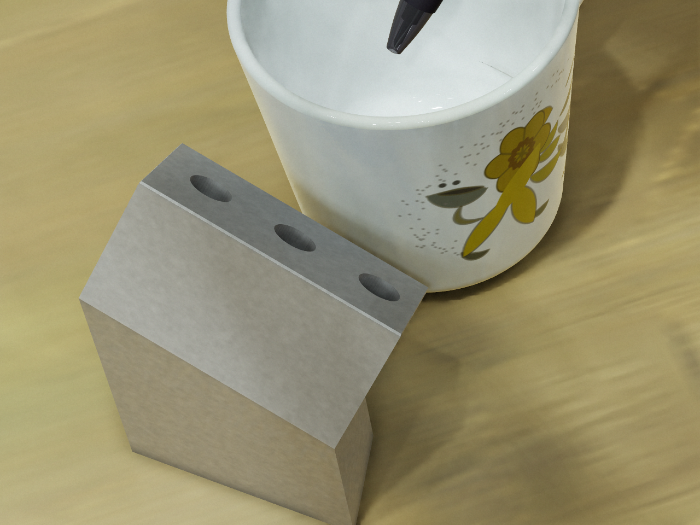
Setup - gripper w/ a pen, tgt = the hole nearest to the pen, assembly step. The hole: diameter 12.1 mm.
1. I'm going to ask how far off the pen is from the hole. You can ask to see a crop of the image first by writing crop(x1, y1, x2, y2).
crop(60, 0, 450, 390)
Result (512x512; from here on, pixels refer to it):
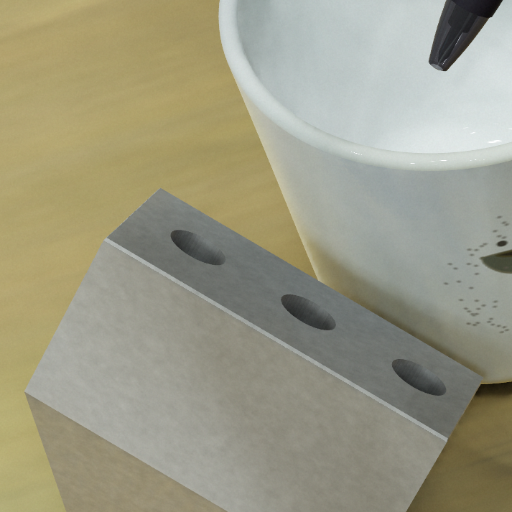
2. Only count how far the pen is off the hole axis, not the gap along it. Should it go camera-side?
Yes.
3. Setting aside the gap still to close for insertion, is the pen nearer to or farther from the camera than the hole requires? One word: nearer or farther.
farther
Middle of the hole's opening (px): (308, 312)
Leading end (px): (436, 67)
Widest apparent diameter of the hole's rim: 61 px
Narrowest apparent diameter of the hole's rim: 22 px
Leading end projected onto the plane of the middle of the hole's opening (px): (305, 303)
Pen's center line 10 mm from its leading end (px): (460, 22)
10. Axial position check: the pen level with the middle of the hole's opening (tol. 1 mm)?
No
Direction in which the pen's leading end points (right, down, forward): [-0.44, 0.82, 0.38]
